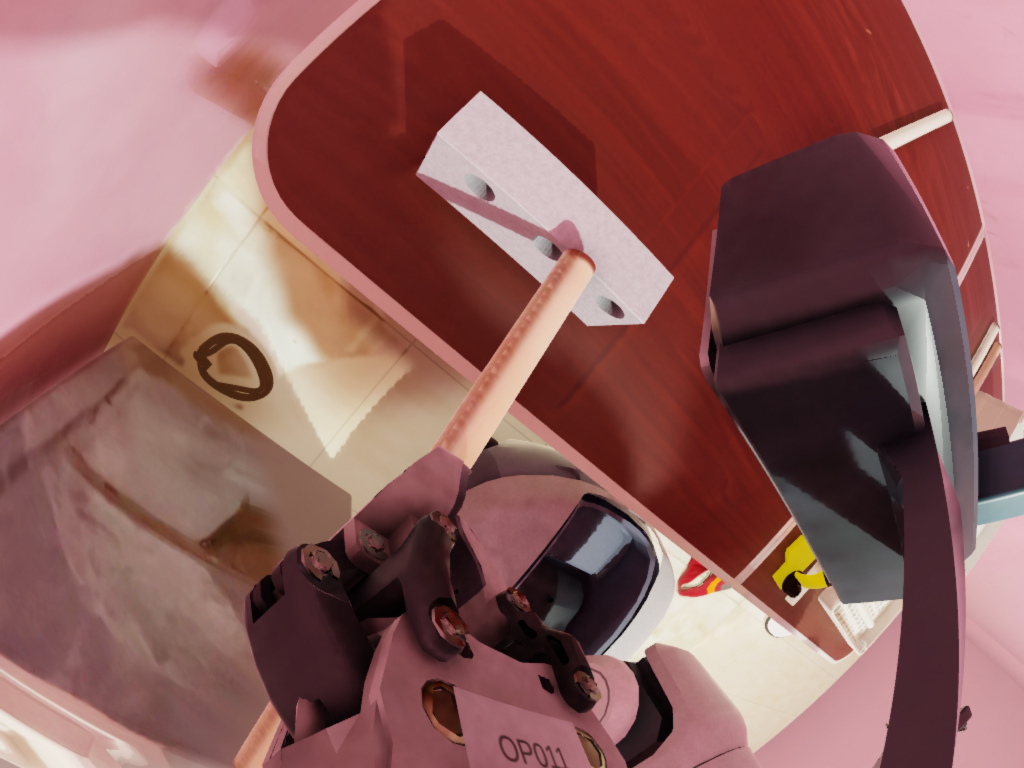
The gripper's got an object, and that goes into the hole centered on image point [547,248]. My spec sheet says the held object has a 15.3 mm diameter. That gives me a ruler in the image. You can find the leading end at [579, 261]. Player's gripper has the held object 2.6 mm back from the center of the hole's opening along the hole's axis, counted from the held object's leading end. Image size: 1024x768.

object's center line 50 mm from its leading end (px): [518, 355]
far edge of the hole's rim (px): [543, 254]
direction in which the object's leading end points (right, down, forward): [0.51, -0.80, 0.31]
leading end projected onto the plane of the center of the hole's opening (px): [582, 257]
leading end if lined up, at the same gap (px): [544, 252]

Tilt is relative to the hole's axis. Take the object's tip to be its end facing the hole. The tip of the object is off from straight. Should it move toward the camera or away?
toward

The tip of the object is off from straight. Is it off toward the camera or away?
away

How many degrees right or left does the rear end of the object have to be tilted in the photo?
3° left.

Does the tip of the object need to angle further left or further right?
Further right

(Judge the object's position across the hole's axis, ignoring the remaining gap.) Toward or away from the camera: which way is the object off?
Toward the camera

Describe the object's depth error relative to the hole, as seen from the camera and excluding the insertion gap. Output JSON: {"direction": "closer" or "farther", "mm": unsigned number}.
{"direction": "closer", "mm": 15.2}
